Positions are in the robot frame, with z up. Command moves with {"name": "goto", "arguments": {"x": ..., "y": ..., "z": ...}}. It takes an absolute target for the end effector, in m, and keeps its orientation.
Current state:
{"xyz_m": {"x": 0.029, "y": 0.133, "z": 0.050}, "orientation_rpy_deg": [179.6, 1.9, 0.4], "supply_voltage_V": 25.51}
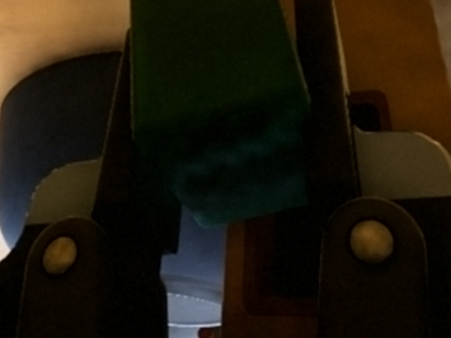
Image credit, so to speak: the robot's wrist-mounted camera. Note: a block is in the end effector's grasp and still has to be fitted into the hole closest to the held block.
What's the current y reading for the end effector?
0.133 m

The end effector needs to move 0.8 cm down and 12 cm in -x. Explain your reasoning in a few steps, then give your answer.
Now at {"x": 0.029, "y": 0.133, "z": 0.050}
Move by {"x": -0.120, "y": 0.000, "z": -0.008}
x: 0.029 - 0.120 = -0.091
y: 0.133 + 0.000 = 0.133
z: 0.050 - 0.008 = 0.042
Final answer: {"name": "goto", "arguments": {"x": -0.091, "y": 0.133, "z": 0.042}}
